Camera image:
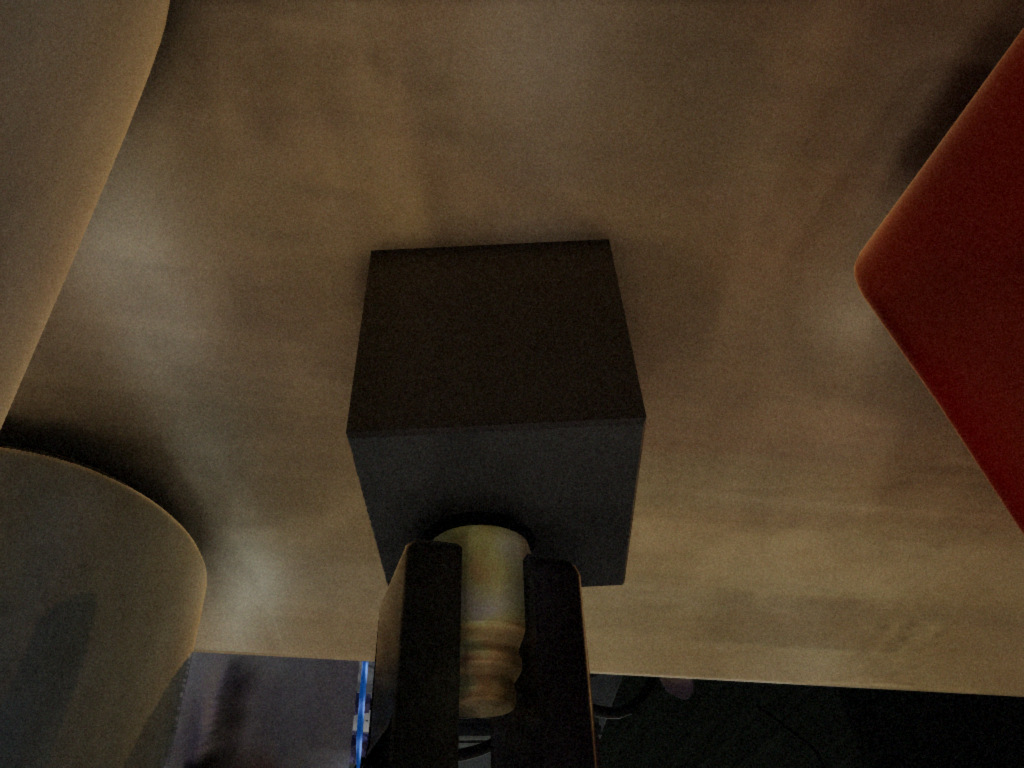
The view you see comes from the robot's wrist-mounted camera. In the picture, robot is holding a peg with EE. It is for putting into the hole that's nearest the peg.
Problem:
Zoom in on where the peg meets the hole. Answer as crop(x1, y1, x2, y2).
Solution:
crop(310, 408, 670, 768)
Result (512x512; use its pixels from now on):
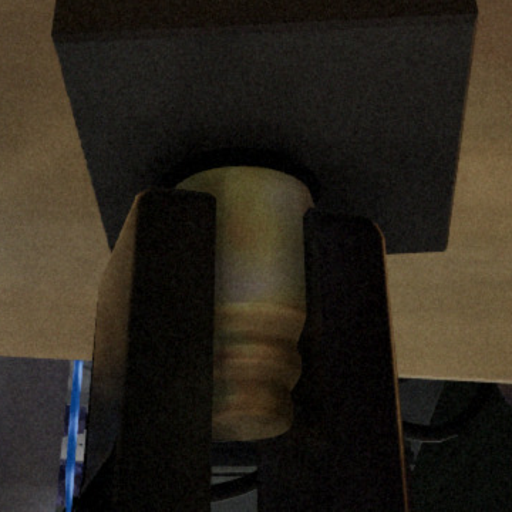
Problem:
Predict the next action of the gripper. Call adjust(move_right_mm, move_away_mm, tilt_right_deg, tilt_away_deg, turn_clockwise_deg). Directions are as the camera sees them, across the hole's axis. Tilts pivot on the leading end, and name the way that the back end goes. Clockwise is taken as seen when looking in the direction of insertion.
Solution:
adjust(-0.2, 4.6, 1, -8, 0)
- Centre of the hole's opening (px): (238, 195)
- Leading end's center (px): (241, 196)
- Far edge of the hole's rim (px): (239, 238)
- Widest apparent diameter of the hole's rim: 164 px
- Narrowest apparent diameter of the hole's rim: 91 px
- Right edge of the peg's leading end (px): (314, 195)
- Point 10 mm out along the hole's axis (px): (239, 288)
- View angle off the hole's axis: 57°
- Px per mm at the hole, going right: 10.2
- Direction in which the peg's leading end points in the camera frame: [-0.02, -0.80, 0.60]
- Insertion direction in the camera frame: [-0.04, -0.71, 0.70]
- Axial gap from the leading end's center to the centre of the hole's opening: 3.1 mm
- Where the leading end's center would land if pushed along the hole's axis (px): (240, 167)
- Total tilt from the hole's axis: 8°
